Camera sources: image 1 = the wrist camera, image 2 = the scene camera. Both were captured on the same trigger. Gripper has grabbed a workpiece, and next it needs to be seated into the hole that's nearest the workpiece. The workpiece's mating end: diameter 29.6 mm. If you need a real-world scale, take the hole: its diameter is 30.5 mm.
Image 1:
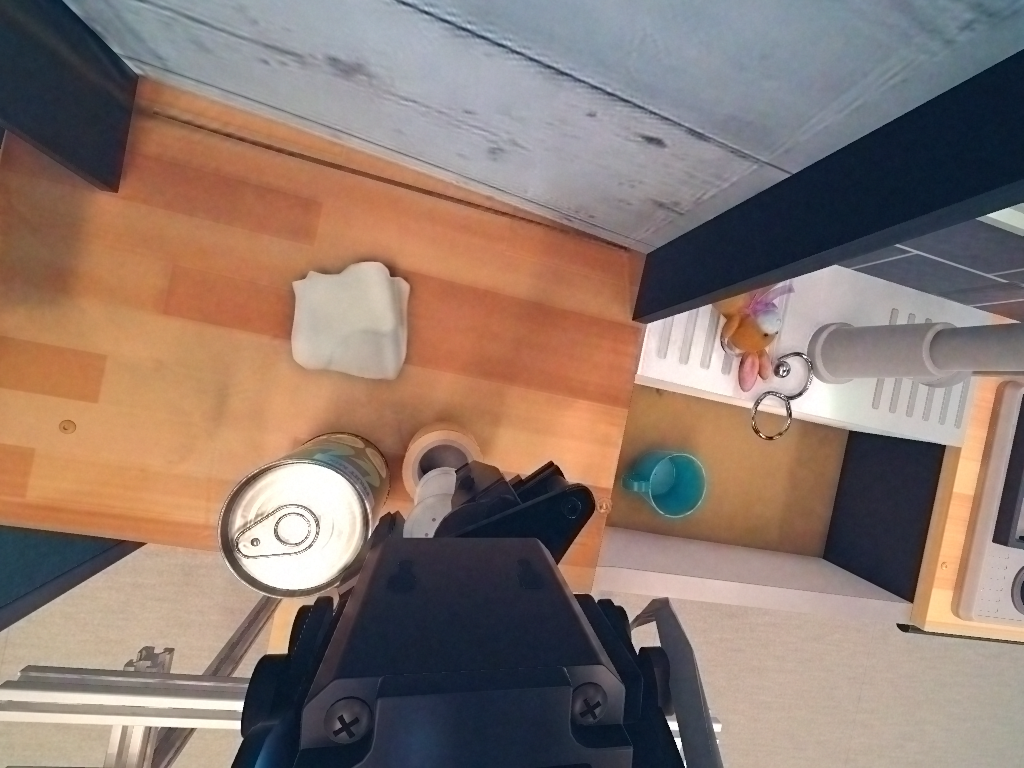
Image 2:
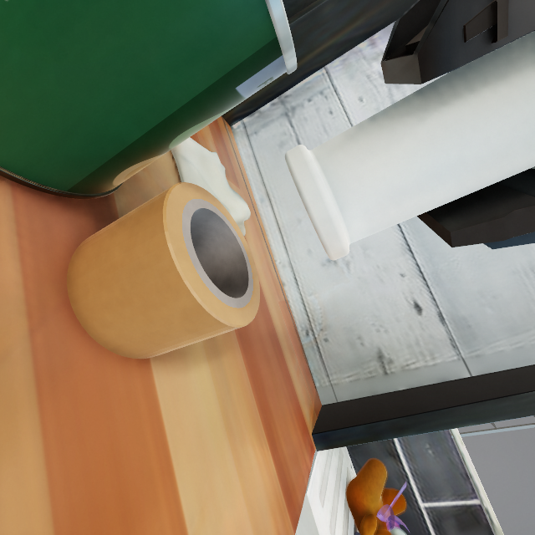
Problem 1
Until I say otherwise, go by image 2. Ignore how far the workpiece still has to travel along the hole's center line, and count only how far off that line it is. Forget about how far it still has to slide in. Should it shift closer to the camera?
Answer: No

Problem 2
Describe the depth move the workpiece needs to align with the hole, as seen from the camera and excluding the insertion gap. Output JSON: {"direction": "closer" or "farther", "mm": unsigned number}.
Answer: {"direction": "farther", "mm": 5.4}

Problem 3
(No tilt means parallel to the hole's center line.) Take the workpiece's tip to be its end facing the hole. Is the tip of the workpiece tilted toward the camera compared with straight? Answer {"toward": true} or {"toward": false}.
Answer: {"toward": true}

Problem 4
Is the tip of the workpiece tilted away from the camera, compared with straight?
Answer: No

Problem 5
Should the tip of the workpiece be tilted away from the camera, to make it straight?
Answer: Yes
